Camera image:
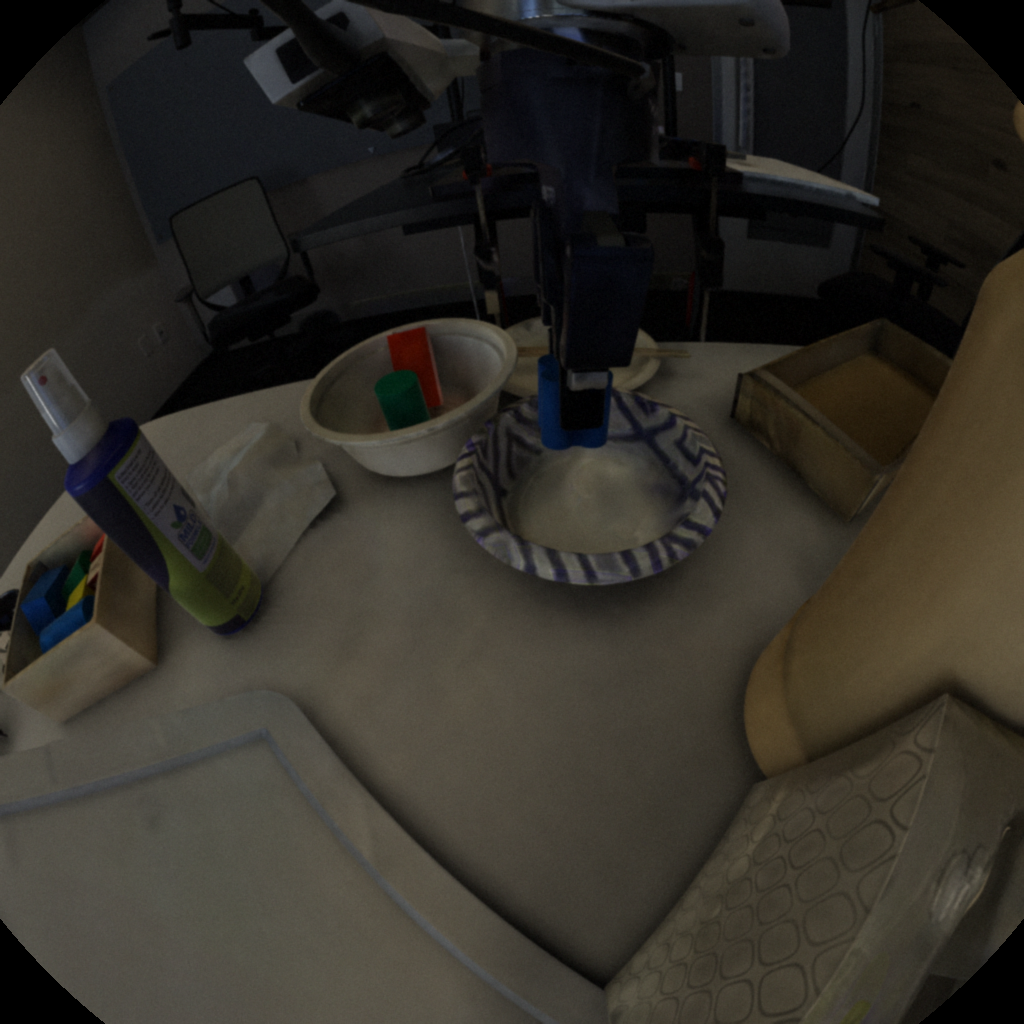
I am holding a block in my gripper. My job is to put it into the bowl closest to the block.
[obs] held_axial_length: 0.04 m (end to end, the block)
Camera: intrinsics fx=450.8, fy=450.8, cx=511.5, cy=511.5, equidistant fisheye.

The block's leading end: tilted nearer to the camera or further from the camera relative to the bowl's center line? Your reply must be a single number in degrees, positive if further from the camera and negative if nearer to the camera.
-7
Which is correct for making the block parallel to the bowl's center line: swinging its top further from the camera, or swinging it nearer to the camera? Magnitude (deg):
7° nearer
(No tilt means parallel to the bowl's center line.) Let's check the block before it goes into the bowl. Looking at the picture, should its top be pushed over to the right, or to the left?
Left
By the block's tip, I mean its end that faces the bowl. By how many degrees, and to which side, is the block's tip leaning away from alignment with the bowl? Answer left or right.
4 degrees, left
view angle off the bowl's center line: 47°
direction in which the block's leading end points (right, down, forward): [0.05, 0.73, 0.68]
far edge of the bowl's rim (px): (586, 390)
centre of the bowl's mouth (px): (589, 456)
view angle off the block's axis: 57°
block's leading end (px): (572, 431)
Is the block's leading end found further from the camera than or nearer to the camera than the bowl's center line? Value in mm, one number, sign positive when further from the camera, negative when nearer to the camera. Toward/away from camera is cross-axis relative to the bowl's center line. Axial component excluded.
15.7
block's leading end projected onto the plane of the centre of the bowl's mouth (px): (572, 438)
